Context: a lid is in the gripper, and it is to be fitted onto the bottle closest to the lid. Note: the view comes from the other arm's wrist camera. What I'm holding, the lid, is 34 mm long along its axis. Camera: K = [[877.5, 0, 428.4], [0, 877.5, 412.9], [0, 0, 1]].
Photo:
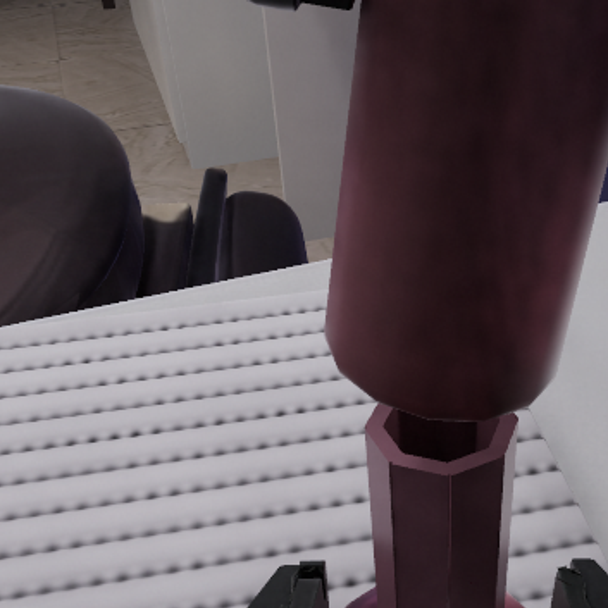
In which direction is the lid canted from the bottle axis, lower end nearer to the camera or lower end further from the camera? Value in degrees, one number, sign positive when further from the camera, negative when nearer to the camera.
-2
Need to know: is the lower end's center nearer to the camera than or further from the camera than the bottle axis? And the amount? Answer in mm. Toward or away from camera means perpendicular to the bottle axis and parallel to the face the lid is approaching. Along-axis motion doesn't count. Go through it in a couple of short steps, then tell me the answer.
Lower end at (439, 354), bottle at (442, 422)
Gap along the axis ≈ 10.2 mm
Pushed straight on, it lands at (438, 463)
Its miss has a component of 40.4 px nearer to the camera
Scale that way ≈ 8.42 px/mm
Offset = 40.4 / 8.42 = 4.8 mm
Answer: nearer, 4.8 mm
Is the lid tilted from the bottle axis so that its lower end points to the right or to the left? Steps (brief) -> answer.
Lower end at (439, 354)
20 mm back along its center line: (492, 55)
If it were straight, that would be at (442, 55)
The difference has a component of 50.3 px to the right
At about 18.23 px/mm, that's 50.3 / 18.23 = 2.8 mm
Its upper end leans asin(2.8 / 20) = 8° that way, so its lower end points to the left
Answer: left
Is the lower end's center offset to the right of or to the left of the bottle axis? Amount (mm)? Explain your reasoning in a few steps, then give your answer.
Lower end at (439, 354), bottle at (442, 422)
Gap along the axis ≈ 10.2 mm
Pushed straight on, it lands at (438, 463)
Its miss has a component of 2.9 px to the left
Scale that way ≈ 12.74 px/mm
Offset = 2.9 / 12.74 = 0.2 mm
Answer: left, 0.2 mm
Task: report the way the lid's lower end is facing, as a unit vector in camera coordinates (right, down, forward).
[-0.14, 0.78, 0.60]
